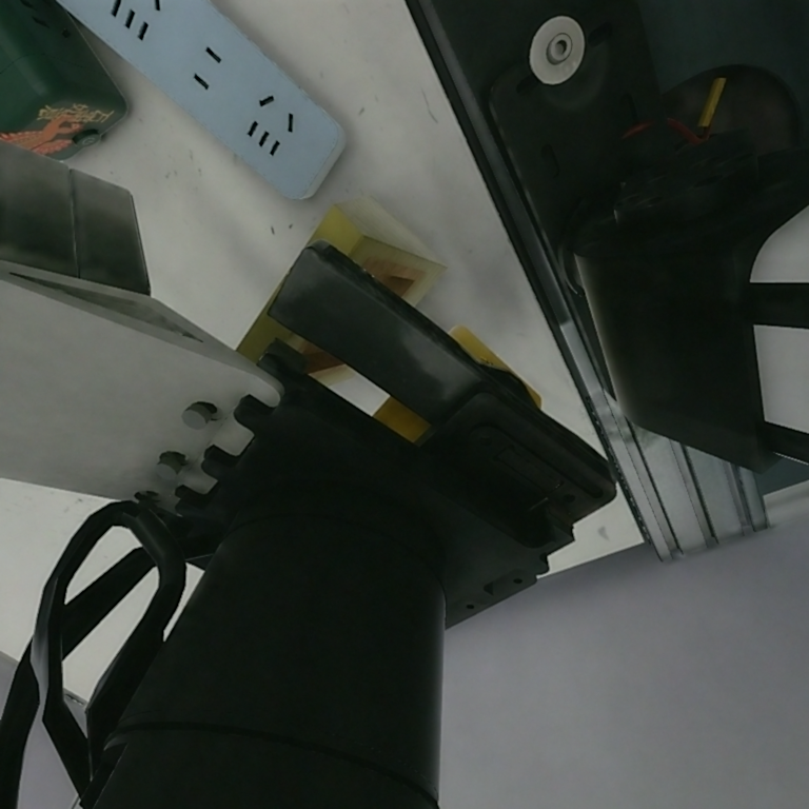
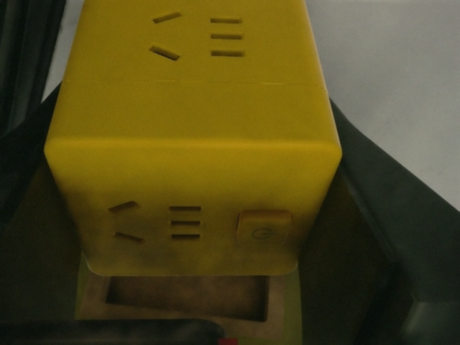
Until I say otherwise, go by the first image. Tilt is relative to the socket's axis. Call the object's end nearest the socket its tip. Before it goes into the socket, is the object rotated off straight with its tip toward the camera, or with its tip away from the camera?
It's rotated with its tip toward the camera.
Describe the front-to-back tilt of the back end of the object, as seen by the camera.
Leaning away from the camera
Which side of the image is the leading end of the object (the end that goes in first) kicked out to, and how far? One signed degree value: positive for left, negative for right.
3.7°
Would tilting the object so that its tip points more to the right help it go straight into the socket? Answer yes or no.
yes
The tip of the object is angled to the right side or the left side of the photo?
It is angled to the left side.
